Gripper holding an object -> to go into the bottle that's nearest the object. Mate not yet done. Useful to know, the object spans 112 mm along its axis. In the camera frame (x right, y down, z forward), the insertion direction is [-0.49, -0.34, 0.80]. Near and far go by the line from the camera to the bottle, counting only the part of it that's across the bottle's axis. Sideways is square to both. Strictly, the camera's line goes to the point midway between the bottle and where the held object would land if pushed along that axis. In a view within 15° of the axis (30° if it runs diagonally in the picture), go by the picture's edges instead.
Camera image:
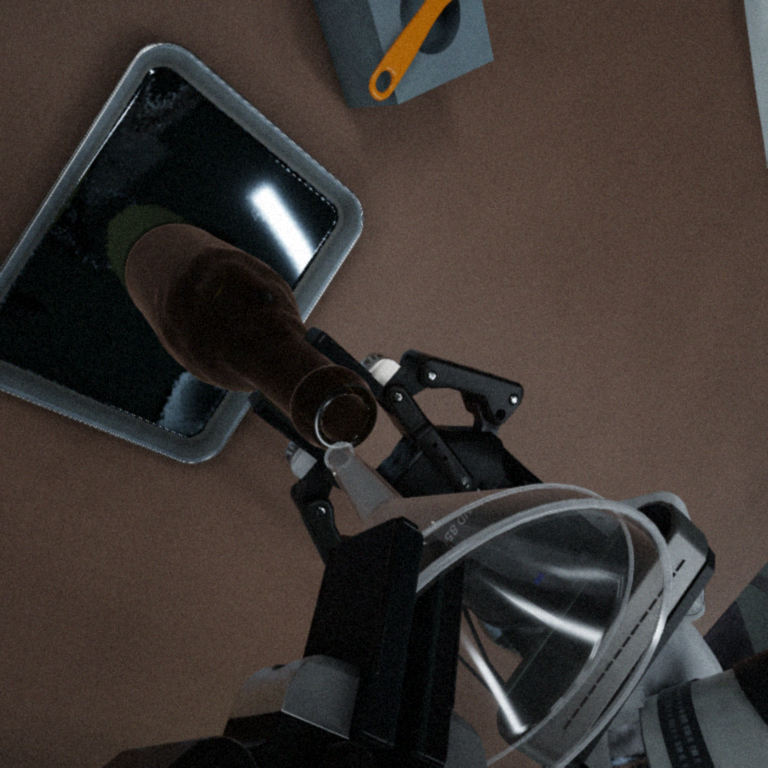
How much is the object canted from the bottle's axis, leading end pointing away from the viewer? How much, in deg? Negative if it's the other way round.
+0.8
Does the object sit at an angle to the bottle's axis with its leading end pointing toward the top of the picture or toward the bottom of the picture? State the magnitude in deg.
4.4° up
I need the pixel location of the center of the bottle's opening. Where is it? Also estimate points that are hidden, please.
[345, 418]
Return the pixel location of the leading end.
[338, 455]
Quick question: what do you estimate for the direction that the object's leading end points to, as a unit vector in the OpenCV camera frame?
[-0.43, -0.38, 0.82]
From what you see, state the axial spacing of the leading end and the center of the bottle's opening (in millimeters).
4
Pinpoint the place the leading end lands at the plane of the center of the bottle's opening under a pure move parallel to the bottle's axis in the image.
[334, 450]
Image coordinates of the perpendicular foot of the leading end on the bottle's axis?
[350, 422]
